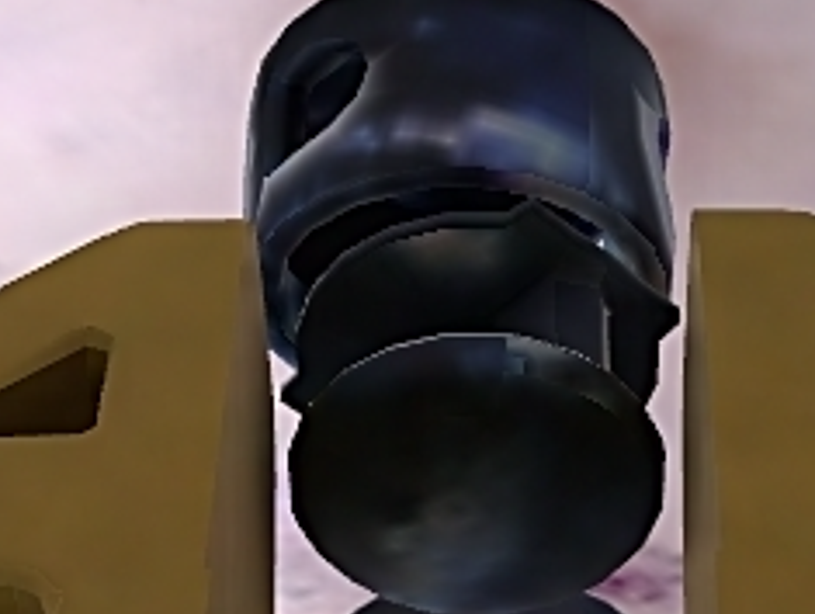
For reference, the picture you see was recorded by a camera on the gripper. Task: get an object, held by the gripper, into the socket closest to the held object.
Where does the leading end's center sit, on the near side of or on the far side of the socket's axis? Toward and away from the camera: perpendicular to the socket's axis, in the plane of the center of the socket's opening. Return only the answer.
Near side

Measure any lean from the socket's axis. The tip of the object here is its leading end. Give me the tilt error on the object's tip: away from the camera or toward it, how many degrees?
Away from the camera, 9.8°

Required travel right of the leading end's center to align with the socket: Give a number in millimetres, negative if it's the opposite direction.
-0.7

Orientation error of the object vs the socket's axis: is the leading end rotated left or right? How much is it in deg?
Right, 0.3°

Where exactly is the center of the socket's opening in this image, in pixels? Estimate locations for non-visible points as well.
(457, 302)

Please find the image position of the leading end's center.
(477, 343)

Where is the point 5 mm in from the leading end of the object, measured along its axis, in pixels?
(476, 442)

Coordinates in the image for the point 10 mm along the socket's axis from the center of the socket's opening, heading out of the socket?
(456, 528)

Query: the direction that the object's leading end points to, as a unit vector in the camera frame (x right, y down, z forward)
[0.02, -0.66, 0.75]

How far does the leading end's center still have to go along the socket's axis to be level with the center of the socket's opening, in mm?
3.5 mm

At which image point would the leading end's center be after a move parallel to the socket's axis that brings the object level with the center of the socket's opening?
(477, 266)
